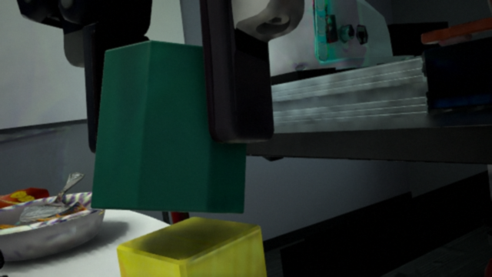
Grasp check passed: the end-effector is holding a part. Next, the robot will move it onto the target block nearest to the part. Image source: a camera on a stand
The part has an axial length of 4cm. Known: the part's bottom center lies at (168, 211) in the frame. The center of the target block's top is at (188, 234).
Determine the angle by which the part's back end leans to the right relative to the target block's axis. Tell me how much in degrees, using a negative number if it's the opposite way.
+12

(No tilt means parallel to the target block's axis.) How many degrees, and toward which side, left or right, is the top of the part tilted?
12 degrees, right

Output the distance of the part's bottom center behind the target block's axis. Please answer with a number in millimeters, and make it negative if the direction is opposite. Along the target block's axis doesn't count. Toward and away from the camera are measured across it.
-5.1

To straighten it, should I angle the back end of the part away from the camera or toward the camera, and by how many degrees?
Toward the camera, 13 degrees

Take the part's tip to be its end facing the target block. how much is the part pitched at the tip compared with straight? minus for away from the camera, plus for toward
+13°
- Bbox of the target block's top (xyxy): [112, 215, 264, 263]
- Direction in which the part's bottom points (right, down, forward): [-0.03, 0.98, -0.18]
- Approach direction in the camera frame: [0.13, 0.99, 0.08]
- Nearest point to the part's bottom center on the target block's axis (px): (184, 204)
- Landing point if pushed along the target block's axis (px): (173, 243)
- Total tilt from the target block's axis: 17°
